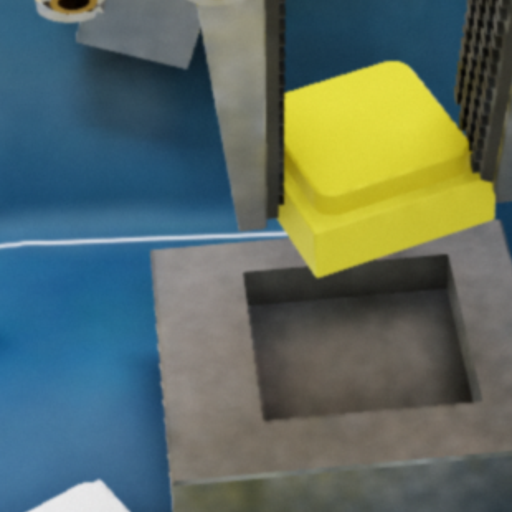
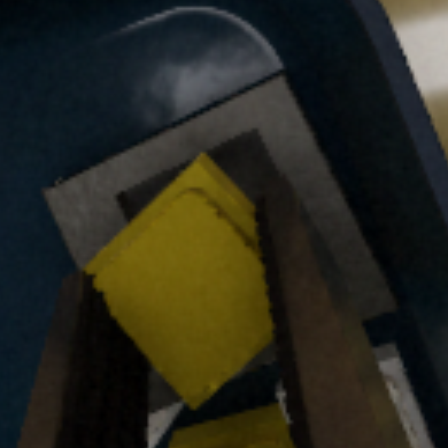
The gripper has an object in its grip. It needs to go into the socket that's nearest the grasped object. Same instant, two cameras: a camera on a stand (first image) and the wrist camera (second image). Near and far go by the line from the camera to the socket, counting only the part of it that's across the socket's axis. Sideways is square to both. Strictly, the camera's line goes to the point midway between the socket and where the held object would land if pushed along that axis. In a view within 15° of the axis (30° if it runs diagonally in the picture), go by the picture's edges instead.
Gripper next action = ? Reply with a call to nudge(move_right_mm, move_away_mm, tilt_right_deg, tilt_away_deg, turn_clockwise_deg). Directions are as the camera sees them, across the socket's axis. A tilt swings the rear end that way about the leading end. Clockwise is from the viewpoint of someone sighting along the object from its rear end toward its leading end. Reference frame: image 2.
nudge(0.3, 1.7, 0, -1, 18)
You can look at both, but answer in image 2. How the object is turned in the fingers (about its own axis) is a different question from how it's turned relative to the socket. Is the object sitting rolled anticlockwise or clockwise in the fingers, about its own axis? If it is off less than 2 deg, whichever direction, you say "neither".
anticlockwise
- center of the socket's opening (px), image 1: (358, 334)
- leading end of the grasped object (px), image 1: (364, 191)
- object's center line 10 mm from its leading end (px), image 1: (363, 144)
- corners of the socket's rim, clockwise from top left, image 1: (242, 272), (447, 254), (483, 401), (263, 421)
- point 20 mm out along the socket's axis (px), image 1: (358, 247)
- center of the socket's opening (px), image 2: (219, 235)
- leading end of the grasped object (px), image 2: (202, 269)
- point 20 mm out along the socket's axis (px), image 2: (208, 261)
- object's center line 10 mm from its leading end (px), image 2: (194, 287)
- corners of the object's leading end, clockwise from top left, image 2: (89, 261), (203, 151), (322, 277), (201, 386)
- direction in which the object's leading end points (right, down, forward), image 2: [0.18, -0.02, 0.98]
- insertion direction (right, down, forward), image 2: [0.17, -0.01, 0.99]
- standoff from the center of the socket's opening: 31 mm
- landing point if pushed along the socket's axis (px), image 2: (221, 228)
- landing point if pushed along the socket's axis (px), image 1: (364, 328)
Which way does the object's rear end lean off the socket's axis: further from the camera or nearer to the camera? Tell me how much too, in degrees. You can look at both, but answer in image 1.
nearer, 1 deg
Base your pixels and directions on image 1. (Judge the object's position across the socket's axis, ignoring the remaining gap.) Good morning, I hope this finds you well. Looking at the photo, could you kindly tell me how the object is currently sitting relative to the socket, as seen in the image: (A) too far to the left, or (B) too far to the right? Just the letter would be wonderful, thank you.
B
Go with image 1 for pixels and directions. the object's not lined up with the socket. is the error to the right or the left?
to the right
